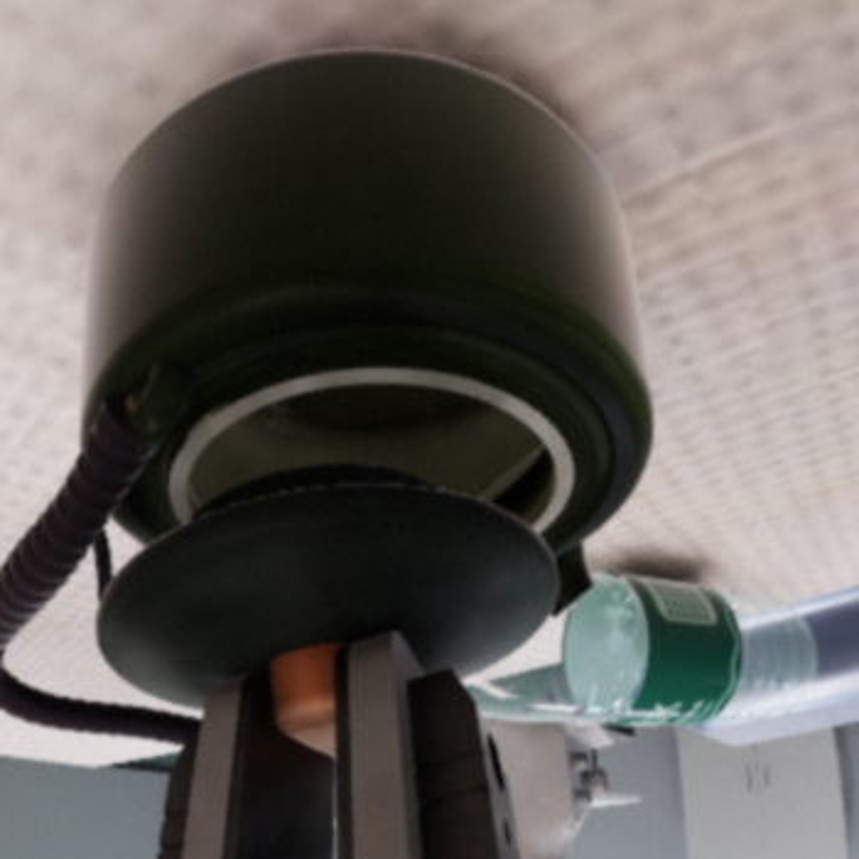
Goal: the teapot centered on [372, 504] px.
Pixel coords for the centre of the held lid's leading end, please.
(320, 557)
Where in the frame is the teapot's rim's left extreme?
(190, 513)
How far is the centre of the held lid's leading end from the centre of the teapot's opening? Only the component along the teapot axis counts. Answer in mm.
8.4 mm
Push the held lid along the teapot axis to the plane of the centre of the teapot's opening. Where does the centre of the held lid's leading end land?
(320, 506)
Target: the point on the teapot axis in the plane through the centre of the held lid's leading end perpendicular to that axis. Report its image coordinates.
(375, 555)
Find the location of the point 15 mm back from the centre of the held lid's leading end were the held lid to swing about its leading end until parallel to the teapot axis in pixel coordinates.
(322, 659)
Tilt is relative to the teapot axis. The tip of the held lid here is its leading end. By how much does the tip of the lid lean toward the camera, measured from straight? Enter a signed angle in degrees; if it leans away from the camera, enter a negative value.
-5.1°
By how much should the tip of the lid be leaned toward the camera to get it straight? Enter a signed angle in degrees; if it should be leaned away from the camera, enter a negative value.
5.1°
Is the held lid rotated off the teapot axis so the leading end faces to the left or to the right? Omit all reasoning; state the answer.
Left
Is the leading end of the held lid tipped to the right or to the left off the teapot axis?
Left
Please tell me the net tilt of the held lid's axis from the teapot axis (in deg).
7.8 degrees
